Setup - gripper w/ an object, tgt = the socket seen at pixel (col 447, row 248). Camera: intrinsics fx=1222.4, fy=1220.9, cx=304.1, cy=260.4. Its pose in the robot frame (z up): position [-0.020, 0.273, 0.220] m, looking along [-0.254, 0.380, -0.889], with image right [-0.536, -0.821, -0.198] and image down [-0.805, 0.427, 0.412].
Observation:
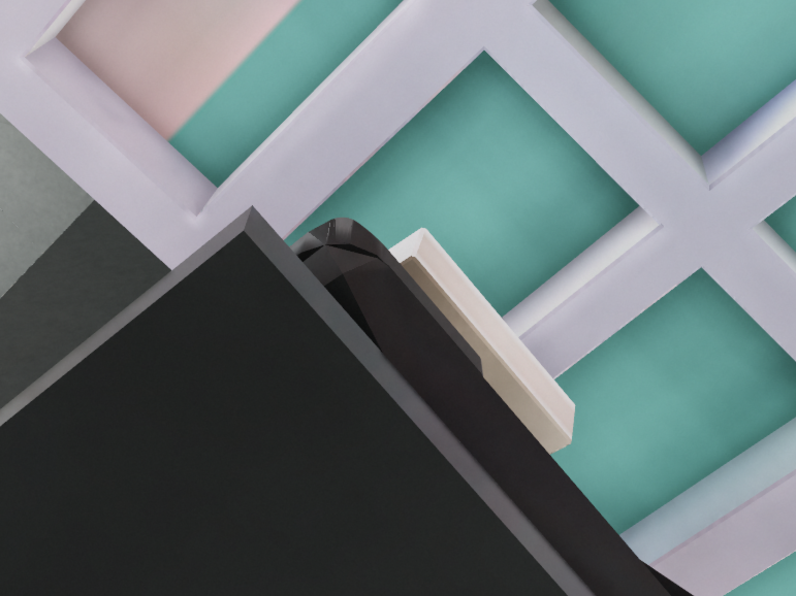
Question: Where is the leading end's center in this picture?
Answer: (371, 395)
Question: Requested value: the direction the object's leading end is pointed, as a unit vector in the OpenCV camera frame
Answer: [0.25, -0.46, 0.86]
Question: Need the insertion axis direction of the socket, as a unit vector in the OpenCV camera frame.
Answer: [0.20, -0.41, 0.89]
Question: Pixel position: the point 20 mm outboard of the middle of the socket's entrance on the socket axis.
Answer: (435, 300)
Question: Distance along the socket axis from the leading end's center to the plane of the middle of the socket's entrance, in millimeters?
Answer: 21.2 mm
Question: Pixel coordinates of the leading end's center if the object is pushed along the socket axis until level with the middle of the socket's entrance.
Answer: (389, 333)
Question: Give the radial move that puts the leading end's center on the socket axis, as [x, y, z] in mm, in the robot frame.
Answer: [9.4, -17.2, 0.0]
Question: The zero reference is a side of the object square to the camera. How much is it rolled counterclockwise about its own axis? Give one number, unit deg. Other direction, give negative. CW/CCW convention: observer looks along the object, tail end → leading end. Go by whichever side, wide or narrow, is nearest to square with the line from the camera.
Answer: -33
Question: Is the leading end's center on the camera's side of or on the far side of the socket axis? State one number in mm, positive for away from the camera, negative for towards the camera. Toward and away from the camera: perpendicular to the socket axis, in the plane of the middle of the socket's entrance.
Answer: 18.7
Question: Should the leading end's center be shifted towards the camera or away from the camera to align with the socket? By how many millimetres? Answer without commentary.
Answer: towards, 18.7 mm
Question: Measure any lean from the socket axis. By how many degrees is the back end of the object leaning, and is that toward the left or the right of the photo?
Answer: 2°, toward the left.
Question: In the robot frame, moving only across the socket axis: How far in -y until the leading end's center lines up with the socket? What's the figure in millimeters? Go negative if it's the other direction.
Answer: 17.2
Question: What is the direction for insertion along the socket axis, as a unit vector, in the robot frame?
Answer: [0.00, 0.00, -1.00]
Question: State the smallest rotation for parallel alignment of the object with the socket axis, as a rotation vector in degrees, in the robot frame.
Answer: [4, 1, 0]
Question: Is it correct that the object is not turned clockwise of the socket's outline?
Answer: No
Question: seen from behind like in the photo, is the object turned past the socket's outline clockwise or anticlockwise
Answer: clockwise
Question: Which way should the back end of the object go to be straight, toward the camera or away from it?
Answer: Toward the camera, by 4°.
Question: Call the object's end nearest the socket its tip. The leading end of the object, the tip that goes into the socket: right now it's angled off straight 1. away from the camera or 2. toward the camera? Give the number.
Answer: 2
